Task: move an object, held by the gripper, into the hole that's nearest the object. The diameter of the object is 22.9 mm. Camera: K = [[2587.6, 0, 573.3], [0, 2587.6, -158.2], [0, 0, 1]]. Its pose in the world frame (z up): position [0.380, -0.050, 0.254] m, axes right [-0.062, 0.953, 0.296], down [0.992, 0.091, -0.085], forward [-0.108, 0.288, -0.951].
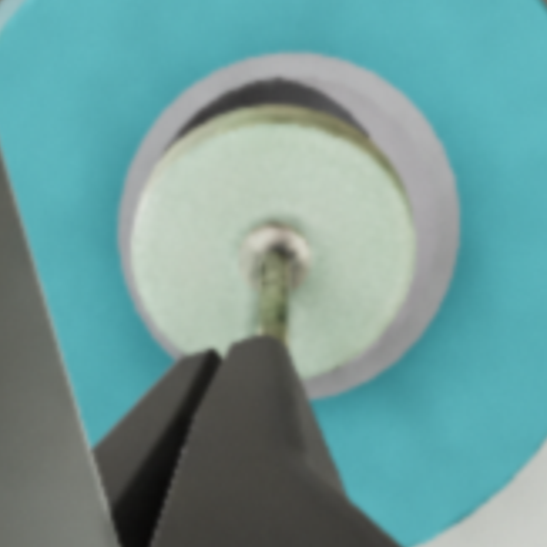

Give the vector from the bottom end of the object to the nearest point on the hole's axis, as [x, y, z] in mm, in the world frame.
[-0.4, 2.3, 0.0]
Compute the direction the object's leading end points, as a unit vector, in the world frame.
[-0.35, 0.15, -0.93]
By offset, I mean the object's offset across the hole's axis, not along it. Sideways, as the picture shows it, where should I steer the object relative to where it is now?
Further right
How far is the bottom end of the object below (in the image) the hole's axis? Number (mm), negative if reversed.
0.2
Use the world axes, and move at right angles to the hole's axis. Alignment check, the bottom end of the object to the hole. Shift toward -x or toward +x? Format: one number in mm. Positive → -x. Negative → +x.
0.4
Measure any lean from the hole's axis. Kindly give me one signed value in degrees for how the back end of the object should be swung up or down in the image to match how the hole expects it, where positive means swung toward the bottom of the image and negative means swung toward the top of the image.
-20°
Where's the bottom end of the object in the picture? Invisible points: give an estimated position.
(274, 232)
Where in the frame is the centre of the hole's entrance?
(292, 226)
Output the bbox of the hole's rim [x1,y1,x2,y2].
[142, 76, 437, 377]
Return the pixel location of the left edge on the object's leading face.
(133, 225)
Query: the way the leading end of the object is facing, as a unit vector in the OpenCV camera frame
[-0.11, -0.25, 0.96]
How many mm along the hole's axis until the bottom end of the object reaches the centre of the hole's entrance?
Unclear when looking along the axis: probably 0 to 17 mm. A look from the side would settle it.
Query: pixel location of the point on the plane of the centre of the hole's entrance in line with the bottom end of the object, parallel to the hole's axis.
(264, 229)
